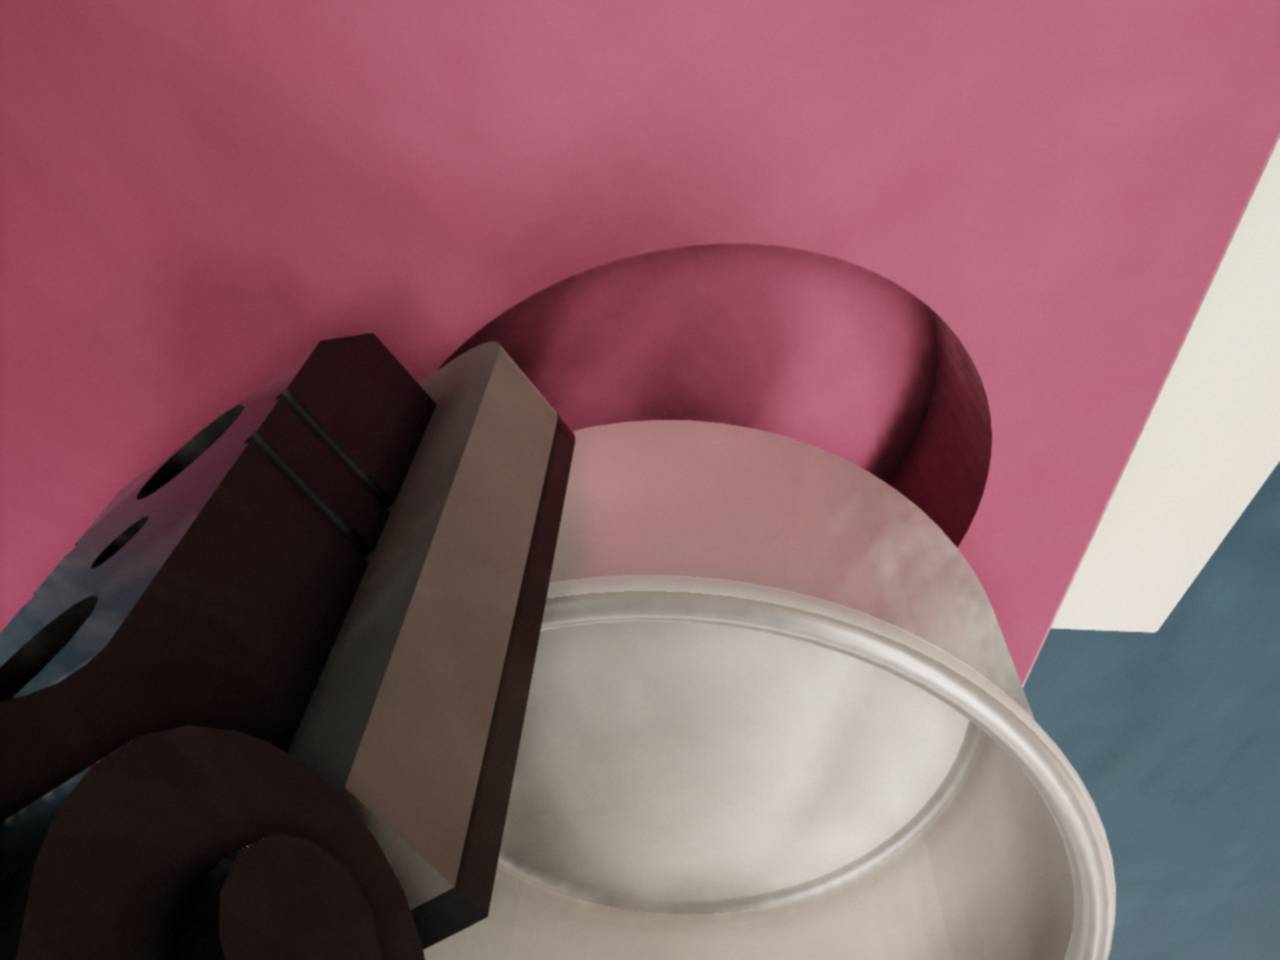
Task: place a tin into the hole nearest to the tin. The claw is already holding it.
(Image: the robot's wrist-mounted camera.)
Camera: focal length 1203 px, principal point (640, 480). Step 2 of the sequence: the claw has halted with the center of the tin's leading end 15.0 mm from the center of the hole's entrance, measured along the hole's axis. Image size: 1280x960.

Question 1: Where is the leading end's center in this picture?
(674, 696)
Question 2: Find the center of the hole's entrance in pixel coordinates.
(692, 513)
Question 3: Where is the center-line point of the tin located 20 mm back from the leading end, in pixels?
(663, 922)
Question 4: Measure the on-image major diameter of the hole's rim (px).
621 px
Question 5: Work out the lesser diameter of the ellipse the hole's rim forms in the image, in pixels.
450 px
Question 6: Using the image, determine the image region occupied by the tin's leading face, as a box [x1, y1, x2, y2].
[355, 413, 1003, 912]
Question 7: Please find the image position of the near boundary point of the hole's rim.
(636, 254)
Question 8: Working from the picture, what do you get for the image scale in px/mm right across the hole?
12.4
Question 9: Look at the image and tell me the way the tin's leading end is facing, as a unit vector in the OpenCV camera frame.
[0.06, -0.51, 0.86]
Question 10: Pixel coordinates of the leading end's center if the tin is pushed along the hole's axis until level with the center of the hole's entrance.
(643, 551)
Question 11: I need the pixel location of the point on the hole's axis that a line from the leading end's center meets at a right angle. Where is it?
(729, 656)
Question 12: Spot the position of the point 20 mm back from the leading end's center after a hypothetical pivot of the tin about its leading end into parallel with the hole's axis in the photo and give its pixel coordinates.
(729, 956)
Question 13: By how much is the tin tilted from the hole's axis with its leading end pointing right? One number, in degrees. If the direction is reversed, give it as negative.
9
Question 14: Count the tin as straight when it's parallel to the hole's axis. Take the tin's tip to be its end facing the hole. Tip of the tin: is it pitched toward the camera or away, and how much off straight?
Away, 13°
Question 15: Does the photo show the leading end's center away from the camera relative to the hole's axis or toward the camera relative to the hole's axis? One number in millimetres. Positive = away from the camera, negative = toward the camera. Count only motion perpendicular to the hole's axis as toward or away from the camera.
3
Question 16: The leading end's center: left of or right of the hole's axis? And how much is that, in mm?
Left, 5 mm
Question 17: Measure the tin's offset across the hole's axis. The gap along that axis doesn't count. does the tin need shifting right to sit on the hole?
yes
